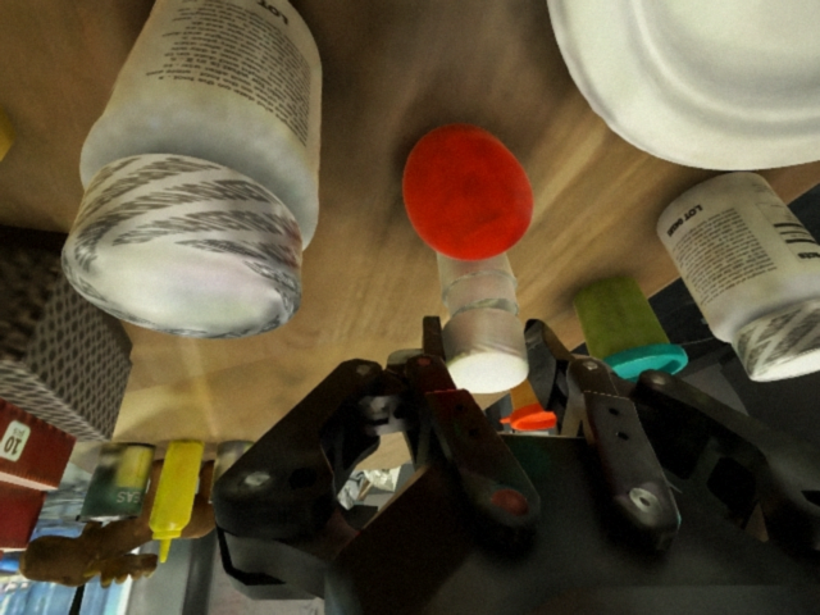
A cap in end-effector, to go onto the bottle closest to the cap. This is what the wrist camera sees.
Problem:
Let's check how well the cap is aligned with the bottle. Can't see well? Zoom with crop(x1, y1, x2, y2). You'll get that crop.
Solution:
crop(390, 260, 560, 430)
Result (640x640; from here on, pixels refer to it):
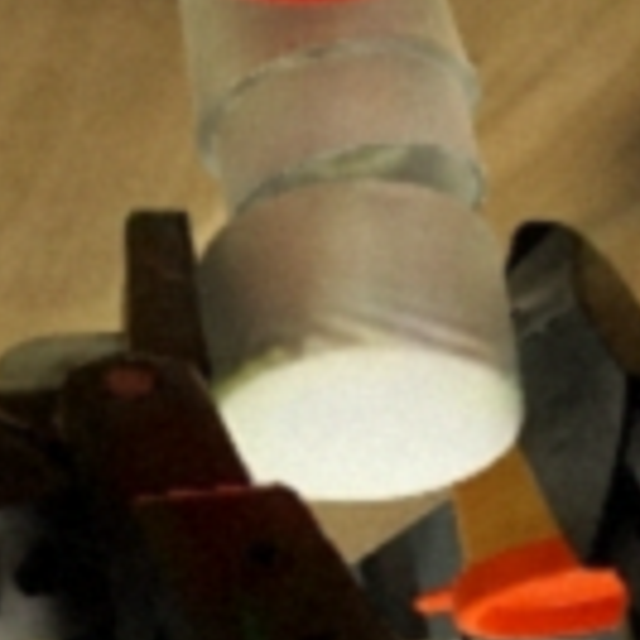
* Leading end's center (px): x=346, y=272
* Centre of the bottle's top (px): x=357, y=214
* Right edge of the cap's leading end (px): x=502, y=252
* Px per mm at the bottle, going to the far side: 4.1
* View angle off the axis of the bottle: 62 deg
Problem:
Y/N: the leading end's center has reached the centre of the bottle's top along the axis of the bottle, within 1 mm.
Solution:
No
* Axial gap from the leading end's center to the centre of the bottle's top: 8.5 mm
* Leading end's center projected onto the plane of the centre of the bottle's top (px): x=332, y=206
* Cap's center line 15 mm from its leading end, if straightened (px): x=373, y=399
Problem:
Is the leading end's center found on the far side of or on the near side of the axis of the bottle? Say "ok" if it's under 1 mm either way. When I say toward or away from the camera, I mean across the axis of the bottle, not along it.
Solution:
Near side
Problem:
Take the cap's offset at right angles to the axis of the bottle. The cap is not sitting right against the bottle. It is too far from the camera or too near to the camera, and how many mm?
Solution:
Too near to the camera, by 3.1 mm.
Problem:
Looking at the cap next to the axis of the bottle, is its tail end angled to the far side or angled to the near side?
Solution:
Near side
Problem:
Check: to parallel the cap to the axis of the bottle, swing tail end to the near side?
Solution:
No
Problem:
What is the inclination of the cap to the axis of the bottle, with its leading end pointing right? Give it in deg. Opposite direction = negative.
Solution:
5
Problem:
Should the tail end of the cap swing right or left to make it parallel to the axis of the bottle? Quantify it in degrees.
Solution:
5 deg right
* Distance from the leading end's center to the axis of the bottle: 4.0 mm
